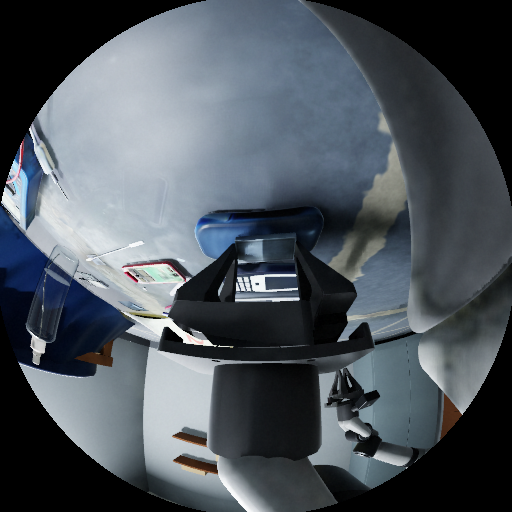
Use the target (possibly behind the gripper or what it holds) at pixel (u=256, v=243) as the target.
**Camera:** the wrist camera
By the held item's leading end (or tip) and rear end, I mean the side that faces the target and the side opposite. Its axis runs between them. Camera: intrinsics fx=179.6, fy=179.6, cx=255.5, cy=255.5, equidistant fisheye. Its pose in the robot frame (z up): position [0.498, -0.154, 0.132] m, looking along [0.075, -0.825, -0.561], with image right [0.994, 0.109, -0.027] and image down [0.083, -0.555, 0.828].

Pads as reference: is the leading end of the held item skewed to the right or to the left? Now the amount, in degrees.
Hard to tell from this view: probably between 24 degrees left and 14 degrees right. I'd look again from closer, or from another side.

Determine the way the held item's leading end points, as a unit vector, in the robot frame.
[0.01, -0.10, -0.99]

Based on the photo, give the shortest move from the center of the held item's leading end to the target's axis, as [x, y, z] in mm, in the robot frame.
[-7.2, -0.5, 0.0]

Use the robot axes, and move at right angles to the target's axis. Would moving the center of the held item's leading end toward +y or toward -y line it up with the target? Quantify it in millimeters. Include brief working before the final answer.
Move to the right ≈ -7.2 mm, along [0.99, 0.12, 0.00]
Move away from the viewer ≈ -0.4 mm, along [0.12, -0.99, 0.00]
y: -7.2 × 0.12 + -0.4 × -0.99 = -0.5 mm
Final answer: 0.5 mm -y

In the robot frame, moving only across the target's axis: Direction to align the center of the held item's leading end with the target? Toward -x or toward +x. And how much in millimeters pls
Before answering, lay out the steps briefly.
Move to the right ≈ -7.2 mm, along [0.99, 0.12, 0.00]
Move away from the viewer ≈ -0.4 mm, along [0.12, -0.99, 0.00]
x: -7.2 × 0.99 + -0.4 × 0.12 = -7.2 mm
Final answer: 7.2 mm -x

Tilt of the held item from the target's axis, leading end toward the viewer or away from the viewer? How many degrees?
6 degrees away

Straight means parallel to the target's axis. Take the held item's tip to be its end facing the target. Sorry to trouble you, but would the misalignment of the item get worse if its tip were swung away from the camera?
Yes
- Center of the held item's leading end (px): (265,246)
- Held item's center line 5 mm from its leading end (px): (265,250)
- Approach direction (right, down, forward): [0.03, -0.83, 0.56]
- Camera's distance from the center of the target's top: 15.9 cm
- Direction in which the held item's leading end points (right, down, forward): [0.03, -0.76, 0.64]
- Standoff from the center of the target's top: 2.9 mm
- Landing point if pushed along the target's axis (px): (265,243)
